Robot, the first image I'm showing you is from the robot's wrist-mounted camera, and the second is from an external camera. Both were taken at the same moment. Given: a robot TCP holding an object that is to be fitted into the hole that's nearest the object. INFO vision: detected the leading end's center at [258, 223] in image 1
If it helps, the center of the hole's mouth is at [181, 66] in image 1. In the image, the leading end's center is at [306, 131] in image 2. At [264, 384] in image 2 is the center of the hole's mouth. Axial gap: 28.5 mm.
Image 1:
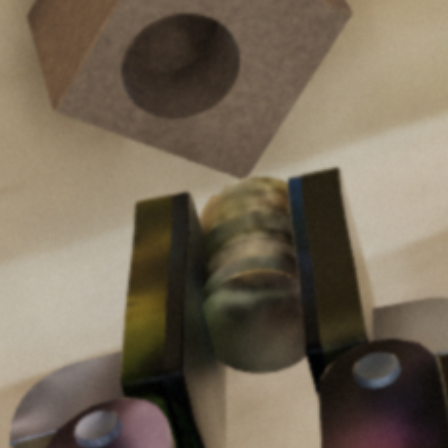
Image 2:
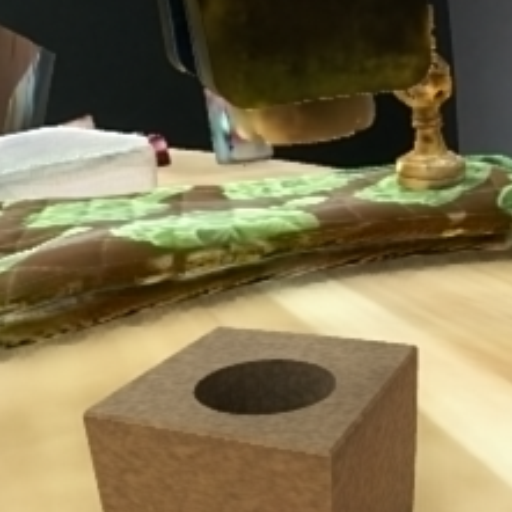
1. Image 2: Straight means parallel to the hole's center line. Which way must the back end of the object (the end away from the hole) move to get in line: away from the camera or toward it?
Away from the camera
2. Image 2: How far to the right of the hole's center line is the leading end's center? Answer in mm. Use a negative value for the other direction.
+7.1
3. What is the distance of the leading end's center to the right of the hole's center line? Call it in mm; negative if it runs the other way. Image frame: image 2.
+7.1
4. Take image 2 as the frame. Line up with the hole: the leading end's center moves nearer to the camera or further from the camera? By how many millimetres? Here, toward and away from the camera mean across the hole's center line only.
4.4 mm nearer
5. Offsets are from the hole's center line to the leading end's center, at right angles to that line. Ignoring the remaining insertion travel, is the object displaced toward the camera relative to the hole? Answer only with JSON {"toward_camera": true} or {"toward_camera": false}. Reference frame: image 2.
{"toward_camera": false}
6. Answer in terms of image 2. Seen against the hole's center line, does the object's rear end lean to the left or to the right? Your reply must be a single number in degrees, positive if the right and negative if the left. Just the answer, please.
-3
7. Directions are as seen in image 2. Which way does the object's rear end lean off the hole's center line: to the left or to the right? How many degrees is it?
3 degrees left
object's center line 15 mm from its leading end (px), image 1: [261, 290]
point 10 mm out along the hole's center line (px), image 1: [196, 103]
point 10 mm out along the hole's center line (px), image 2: [257, 302]
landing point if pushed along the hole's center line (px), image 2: [323, 367]
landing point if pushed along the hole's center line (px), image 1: [208, 109]
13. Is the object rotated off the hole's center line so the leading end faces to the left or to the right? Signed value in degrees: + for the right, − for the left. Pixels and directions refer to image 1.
+11
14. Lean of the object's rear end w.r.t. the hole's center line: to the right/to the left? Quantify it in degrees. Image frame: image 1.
11 degrees left
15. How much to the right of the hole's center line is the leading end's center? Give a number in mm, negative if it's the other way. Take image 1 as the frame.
+1.2
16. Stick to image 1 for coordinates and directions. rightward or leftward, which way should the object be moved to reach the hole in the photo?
leftward
